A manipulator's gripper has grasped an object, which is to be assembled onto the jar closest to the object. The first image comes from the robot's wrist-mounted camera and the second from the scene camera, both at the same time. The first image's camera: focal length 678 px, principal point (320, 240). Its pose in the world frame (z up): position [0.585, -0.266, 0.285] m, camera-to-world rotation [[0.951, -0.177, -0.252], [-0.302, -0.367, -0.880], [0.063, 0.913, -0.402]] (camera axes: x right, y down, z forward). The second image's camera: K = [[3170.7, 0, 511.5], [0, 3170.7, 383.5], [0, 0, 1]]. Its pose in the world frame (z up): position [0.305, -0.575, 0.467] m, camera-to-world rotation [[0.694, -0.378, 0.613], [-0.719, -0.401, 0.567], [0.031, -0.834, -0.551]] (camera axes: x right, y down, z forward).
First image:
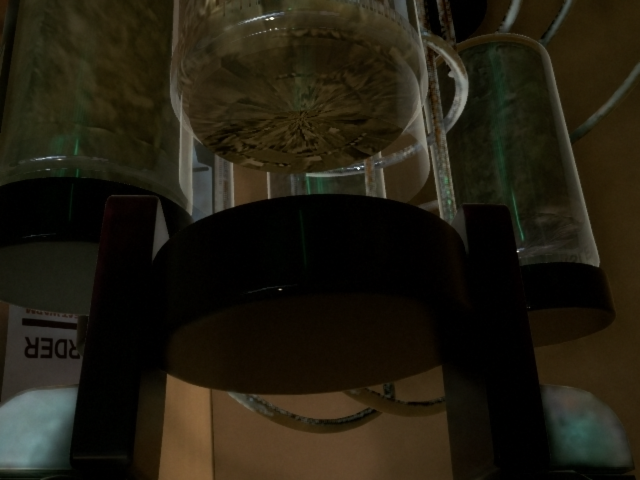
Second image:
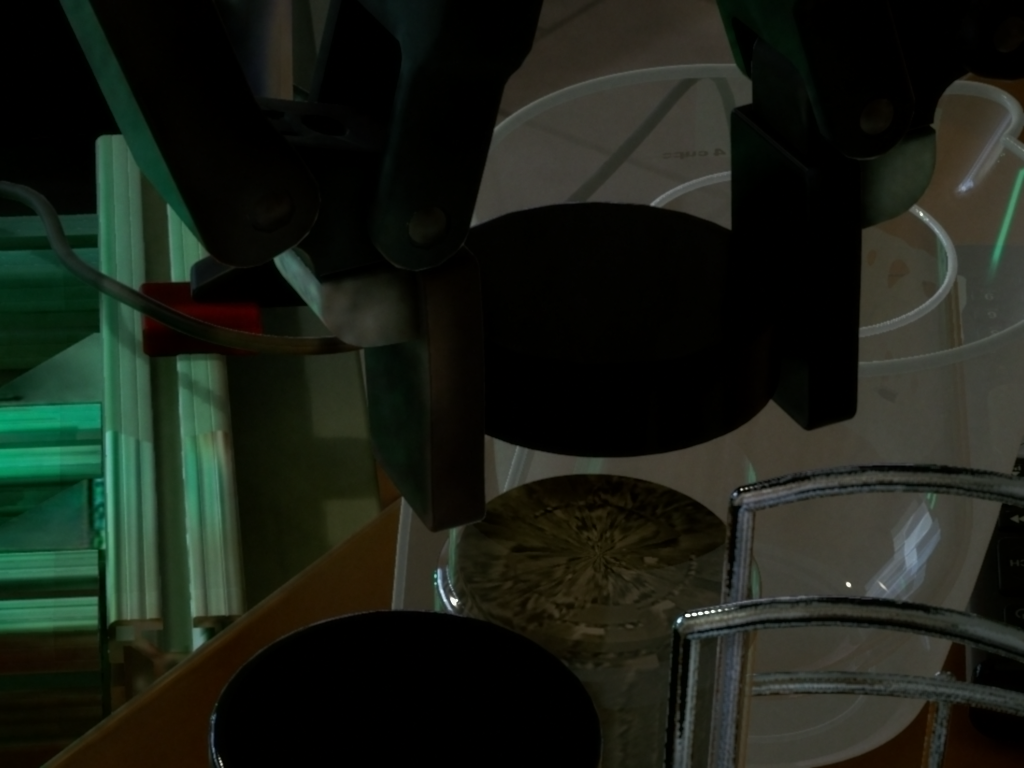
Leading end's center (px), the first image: (309, 272)
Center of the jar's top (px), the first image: (301, 118)
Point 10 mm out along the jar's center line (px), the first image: (304, 171)
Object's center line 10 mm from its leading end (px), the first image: (314, 337)
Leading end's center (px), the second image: (600, 366)
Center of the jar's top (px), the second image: (599, 554)
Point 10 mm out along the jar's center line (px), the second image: (603, 492)
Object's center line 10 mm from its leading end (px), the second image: (602, 296)
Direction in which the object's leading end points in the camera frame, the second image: [-0.01, 0.87, 0.50]
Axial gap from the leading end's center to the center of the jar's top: 28 mm
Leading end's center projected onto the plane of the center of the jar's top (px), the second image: (590, 546)
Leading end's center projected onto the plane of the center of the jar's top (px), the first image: (299, 111)
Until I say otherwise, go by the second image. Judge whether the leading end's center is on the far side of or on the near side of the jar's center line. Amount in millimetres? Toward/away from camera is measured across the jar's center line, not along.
Far side, 2 mm
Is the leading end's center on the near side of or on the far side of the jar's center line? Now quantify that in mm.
Far side, 2 mm
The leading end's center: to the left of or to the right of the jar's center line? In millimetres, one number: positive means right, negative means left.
-1
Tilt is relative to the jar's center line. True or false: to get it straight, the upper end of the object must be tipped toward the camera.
True
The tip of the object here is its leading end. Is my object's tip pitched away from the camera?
No.
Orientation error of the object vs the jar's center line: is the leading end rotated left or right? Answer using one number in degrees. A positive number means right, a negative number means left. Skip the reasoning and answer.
1.4
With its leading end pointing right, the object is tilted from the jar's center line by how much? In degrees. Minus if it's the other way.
1.4
